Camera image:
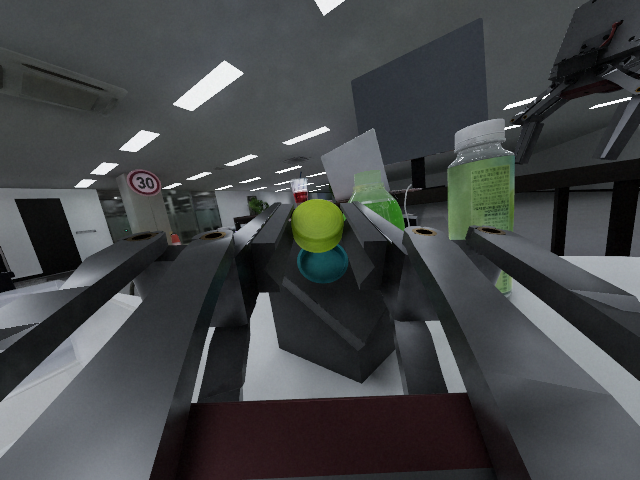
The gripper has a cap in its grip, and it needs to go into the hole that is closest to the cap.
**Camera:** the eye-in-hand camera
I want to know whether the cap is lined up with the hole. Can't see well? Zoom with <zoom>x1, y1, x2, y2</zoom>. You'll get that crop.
<zoom>250, 180, 380, 310</zoom>
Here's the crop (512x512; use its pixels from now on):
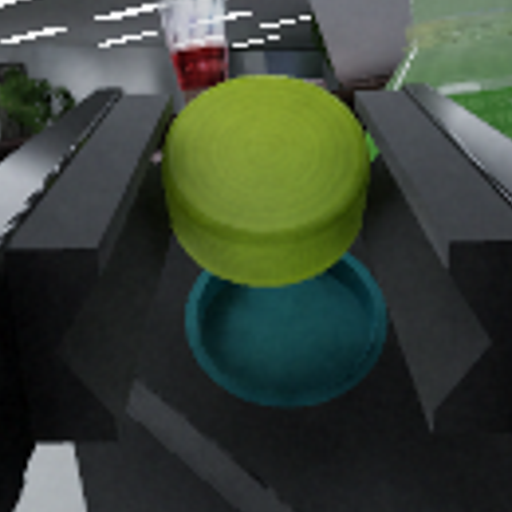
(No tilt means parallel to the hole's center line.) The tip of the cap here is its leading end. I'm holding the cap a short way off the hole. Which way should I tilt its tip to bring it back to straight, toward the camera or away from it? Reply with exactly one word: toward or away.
toward
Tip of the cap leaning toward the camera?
No
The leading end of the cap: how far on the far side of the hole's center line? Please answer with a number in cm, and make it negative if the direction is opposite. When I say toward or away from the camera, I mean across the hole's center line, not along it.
0.2
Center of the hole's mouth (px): [286, 313]
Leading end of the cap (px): [266, 199]
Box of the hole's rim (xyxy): [196, 242, 376, 395]
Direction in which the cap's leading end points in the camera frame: [0.00, 0.50, 0.87]
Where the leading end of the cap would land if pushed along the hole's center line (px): [266, 306]
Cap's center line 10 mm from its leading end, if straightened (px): [266, 154]
